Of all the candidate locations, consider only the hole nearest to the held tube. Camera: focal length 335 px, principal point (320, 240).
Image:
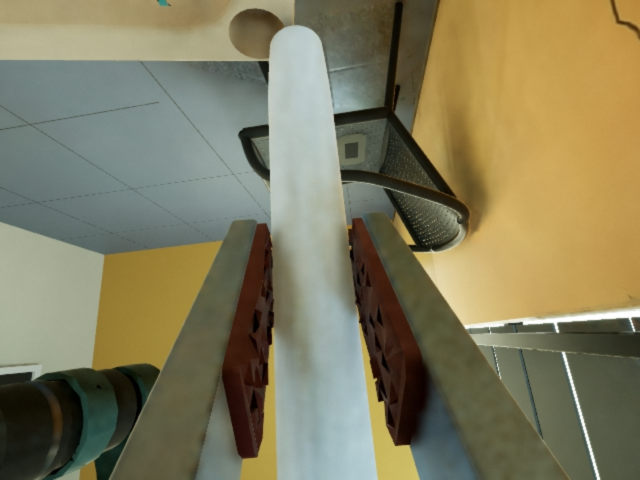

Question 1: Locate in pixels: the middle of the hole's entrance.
(258, 35)
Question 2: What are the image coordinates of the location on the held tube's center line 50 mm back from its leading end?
(307, 203)
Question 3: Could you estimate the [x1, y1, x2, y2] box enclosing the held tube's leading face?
[269, 24, 322, 70]
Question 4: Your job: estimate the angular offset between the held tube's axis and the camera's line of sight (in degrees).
39.5 degrees
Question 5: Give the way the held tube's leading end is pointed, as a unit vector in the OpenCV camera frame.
[-0.08, -0.93, 0.35]
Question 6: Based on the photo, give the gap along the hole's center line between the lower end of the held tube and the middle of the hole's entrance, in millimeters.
3.7 mm
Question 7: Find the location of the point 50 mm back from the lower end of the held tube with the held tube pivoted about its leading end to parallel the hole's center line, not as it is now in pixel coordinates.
(308, 208)
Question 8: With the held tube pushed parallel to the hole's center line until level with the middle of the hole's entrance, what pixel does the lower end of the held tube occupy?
(295, 39)
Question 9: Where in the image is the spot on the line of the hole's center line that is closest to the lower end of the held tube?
(258, 45)
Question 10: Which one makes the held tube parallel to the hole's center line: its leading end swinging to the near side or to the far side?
Near side
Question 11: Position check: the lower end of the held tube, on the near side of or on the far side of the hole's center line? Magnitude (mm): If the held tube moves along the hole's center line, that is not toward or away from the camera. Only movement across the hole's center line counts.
Far side, 1.3 mm
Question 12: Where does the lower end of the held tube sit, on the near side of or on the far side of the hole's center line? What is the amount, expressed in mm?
Far side, 1.3 mm
